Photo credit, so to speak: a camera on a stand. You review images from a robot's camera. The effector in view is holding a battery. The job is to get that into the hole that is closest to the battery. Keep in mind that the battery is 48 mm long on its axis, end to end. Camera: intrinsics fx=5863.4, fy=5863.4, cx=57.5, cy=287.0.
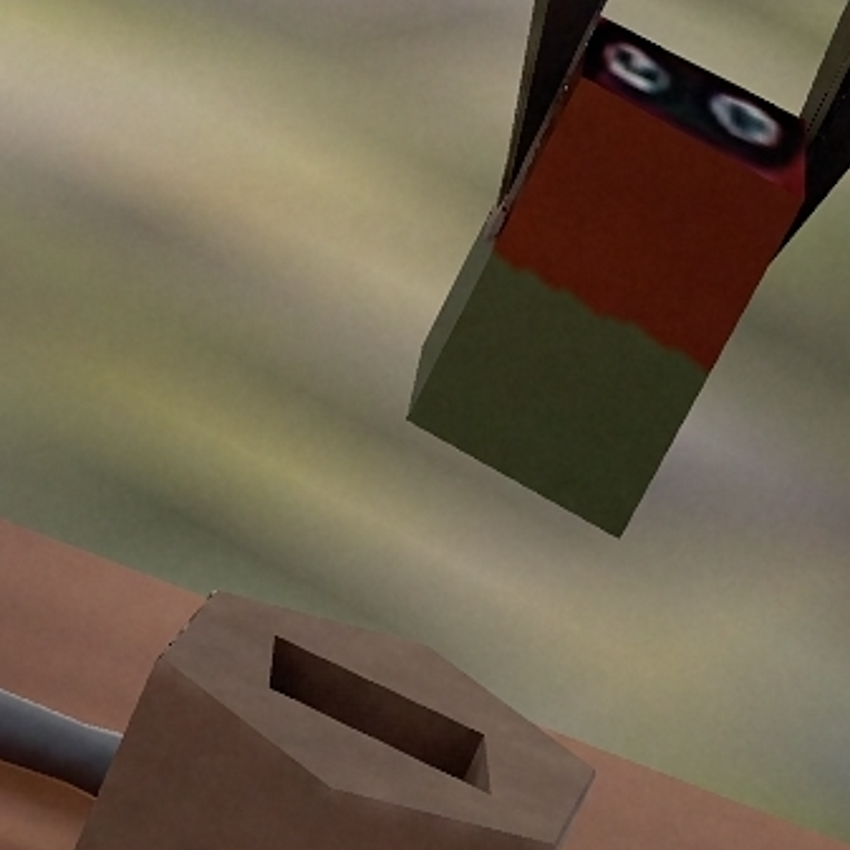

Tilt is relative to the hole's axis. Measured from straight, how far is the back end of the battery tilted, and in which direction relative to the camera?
15°, toward the camera

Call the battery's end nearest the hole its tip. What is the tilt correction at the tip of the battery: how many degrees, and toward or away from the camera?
15° toward the camera

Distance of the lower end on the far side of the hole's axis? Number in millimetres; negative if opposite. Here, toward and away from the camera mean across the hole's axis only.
1

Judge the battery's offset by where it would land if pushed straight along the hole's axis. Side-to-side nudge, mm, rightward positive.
-2 mm

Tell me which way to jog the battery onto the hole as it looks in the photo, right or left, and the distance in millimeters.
Left, 2 millimeters
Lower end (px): x=519, y=441
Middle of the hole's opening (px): x=381, y=713
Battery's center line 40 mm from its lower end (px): x=668, y=157
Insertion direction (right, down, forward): [-0.37, 0.88, 0.30]
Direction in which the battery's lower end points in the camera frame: [-0.35, 0.77, 0.54]
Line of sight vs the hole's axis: 70°
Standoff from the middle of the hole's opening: 35 mm
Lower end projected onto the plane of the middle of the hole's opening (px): x=396, y=717
